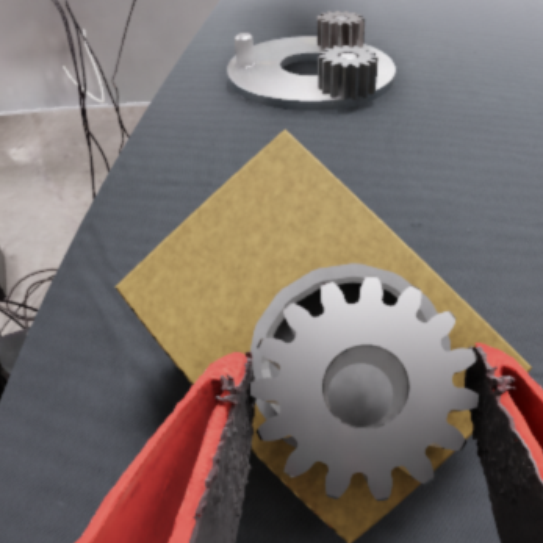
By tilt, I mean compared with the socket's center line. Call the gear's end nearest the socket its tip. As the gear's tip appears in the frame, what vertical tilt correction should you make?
Tip tilted up
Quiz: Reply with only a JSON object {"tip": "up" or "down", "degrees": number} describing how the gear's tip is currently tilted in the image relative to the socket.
{"tip": "down", "degrees": 9.8}
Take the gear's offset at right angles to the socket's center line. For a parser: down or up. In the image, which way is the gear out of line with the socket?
down
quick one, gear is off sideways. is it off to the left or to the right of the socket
to the right
